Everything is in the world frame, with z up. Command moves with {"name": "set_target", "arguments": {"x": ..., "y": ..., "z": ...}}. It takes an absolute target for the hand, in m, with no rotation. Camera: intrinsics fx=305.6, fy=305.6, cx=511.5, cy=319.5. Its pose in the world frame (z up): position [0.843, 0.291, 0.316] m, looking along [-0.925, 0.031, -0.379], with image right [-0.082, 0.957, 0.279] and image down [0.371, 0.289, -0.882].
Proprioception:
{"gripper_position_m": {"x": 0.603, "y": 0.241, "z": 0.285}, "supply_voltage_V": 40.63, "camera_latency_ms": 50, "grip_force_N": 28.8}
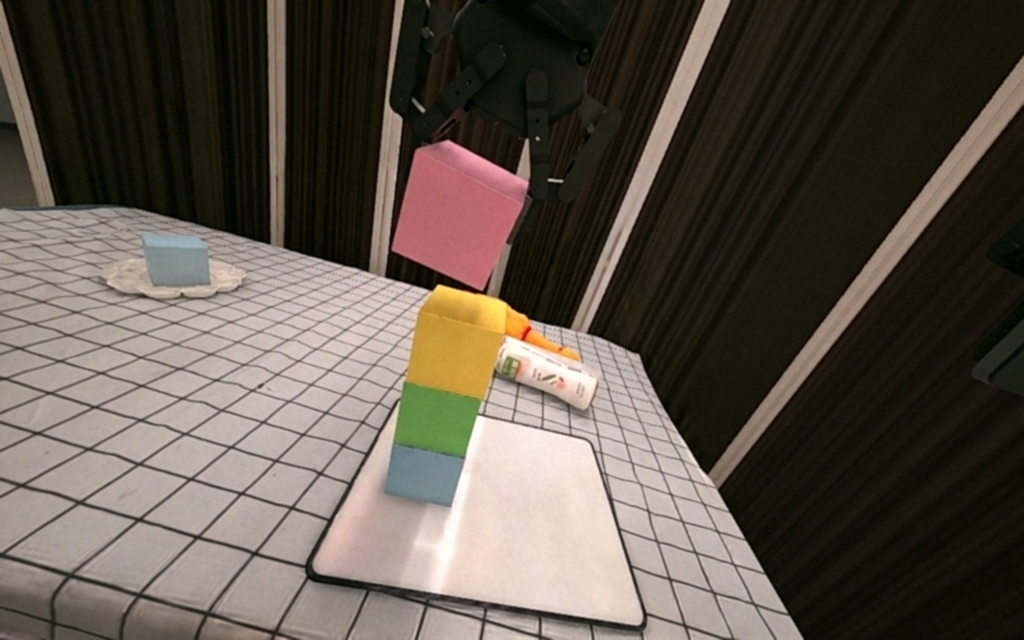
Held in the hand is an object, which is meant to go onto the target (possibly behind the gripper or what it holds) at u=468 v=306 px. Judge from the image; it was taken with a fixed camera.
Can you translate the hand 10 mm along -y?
{"name": "set_target", "arguments": {"x": 0.603, "y": 0.231, "z": 0.285}}
